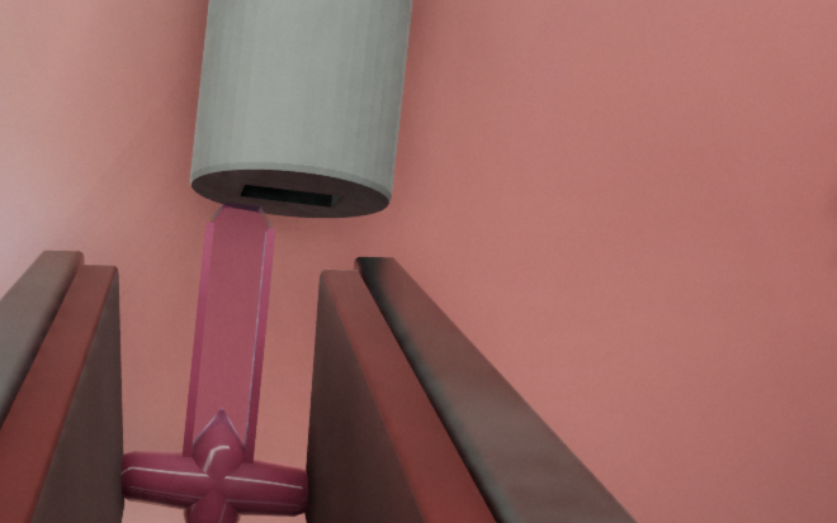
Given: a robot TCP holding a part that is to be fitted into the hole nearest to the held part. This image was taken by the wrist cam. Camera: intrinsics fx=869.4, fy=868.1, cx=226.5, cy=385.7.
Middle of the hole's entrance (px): [289, 196]
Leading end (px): [242, 206]
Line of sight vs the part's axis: 76°
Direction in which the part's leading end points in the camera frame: [0.10, -0.99, 0.04]
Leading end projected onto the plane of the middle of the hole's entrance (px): [245, 172]
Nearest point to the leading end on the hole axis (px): [285, 227]
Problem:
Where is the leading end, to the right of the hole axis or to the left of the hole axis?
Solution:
Left
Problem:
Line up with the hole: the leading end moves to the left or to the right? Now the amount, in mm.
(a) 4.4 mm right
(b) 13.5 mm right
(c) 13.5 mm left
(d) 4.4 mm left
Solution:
a
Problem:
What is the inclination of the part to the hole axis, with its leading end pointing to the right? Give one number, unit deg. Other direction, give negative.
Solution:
-1
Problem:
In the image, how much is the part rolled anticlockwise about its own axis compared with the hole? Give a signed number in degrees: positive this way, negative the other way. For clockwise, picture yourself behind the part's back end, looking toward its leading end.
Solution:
+2
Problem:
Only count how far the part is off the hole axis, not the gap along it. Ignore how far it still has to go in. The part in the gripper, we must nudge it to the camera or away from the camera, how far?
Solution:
Away from the camera, 7.7 mm.
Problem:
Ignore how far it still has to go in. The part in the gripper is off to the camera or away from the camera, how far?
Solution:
To the camera, 7.7 mm.
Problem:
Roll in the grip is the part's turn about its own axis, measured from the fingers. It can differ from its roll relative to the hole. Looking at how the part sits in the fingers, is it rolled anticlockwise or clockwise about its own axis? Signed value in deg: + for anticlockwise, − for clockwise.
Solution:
-1
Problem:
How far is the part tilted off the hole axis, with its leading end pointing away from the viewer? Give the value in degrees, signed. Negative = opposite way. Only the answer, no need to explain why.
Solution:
+2
